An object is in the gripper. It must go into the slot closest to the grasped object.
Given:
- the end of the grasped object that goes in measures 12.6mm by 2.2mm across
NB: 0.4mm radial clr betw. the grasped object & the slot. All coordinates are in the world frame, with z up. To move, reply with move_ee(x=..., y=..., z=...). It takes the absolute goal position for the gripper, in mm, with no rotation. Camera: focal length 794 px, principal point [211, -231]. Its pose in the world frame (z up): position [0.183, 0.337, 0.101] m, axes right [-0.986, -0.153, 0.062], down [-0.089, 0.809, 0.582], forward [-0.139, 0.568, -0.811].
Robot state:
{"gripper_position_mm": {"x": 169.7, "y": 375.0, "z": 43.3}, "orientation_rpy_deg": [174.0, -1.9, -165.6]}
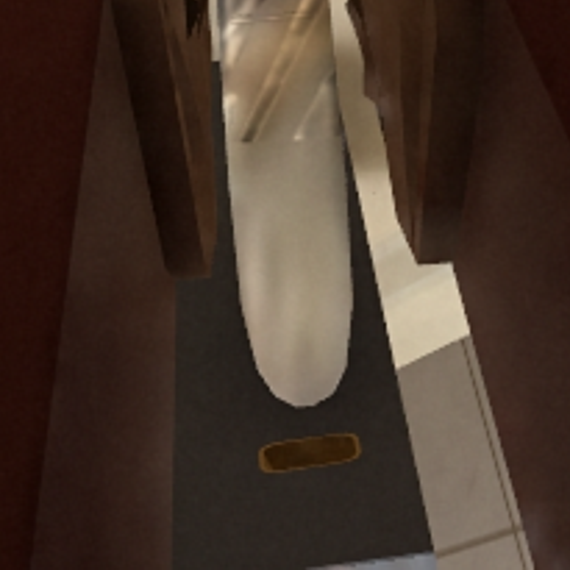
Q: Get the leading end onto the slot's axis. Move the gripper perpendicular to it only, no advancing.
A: move_ee(x=172.6, y=376.1, z=41.1)
